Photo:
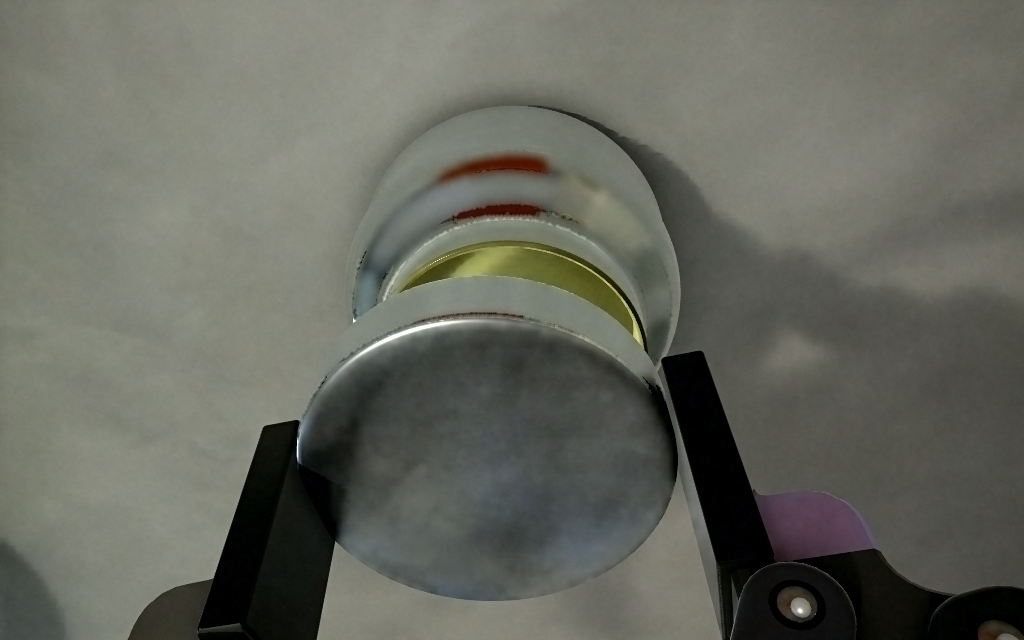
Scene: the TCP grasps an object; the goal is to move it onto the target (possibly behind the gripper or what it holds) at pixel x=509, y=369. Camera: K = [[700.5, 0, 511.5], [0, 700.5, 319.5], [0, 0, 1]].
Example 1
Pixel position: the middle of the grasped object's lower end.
(489, 430)
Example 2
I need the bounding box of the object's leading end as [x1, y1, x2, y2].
[313, 273, 666, 551]
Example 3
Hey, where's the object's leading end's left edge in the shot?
(313, 421)
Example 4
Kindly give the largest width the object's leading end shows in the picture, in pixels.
354
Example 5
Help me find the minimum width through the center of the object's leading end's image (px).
275
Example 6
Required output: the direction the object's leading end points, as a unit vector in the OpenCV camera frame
[0.01, -0.51, 0.86]
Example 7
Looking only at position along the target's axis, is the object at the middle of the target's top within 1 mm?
No
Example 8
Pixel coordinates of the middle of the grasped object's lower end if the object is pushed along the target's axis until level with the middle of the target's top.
(494, 366)
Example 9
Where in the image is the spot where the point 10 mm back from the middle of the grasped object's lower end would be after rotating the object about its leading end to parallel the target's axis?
(486, 467)
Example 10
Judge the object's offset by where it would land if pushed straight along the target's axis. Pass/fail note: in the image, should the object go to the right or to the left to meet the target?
To the right
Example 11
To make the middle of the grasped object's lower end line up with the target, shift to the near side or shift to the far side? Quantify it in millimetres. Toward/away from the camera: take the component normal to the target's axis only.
0.5 mm to the far side
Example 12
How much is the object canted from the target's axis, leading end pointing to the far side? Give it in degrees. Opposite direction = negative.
-1.1
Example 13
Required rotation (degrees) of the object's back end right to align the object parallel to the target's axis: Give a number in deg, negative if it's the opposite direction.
-0.3
